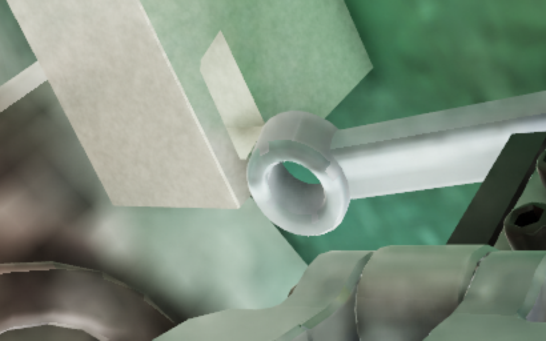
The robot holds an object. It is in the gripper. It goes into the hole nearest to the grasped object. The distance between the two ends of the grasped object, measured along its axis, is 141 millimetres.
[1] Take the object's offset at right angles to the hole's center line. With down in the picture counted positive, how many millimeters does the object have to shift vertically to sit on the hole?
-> -14.9 mm
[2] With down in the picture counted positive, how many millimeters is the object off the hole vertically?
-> 14.9 mm
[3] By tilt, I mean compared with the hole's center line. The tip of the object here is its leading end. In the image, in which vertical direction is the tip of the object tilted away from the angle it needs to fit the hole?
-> Down
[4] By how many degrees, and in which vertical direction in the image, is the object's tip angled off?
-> 7° down
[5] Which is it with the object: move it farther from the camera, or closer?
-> Move it closer to the camera, 3.5 mm.
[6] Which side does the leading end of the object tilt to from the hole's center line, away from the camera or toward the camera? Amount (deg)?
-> toward, 11 degrees
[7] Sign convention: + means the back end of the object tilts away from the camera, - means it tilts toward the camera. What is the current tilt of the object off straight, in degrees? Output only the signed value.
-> +11
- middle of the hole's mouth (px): x=231, y=96
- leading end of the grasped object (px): x=256, y=183
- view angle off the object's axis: 56 degrees
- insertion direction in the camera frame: [-0.75, 0.17, 0.64]
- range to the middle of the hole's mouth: 18.0 cm
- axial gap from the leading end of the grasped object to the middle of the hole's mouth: 2.1 mm
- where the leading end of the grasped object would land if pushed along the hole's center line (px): x=247, y=183
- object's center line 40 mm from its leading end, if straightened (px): x=450, y=184
